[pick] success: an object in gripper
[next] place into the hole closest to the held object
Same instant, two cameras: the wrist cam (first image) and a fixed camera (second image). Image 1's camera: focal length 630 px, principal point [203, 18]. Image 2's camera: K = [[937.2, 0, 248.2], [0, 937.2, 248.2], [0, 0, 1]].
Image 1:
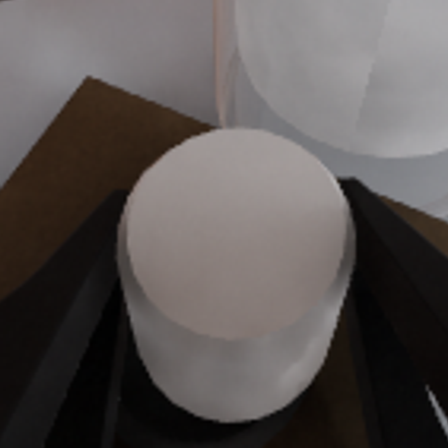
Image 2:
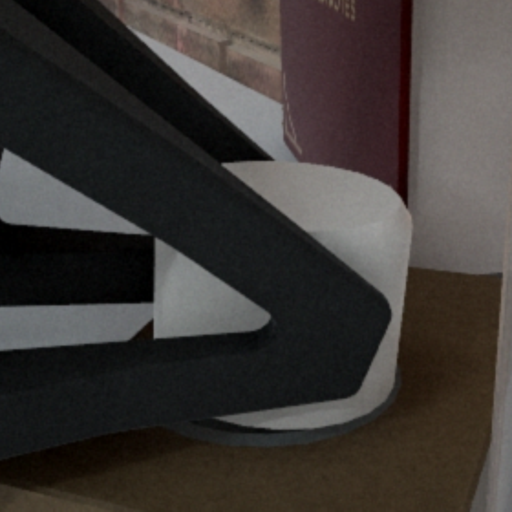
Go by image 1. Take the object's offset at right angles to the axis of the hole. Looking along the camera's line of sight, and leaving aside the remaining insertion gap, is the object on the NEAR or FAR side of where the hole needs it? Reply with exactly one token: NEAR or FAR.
FAR
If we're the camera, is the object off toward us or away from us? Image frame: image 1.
away from us
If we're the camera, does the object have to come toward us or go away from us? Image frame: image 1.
toward us
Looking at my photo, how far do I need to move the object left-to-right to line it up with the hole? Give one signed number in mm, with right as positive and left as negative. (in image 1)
-6 mm
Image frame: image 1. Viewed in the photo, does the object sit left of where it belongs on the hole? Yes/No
No
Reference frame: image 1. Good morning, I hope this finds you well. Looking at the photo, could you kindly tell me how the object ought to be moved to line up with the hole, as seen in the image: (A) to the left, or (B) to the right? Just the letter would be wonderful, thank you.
A
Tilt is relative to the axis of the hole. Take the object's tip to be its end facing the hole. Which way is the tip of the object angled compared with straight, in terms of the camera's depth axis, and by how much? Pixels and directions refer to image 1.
Toward the camera, 4°
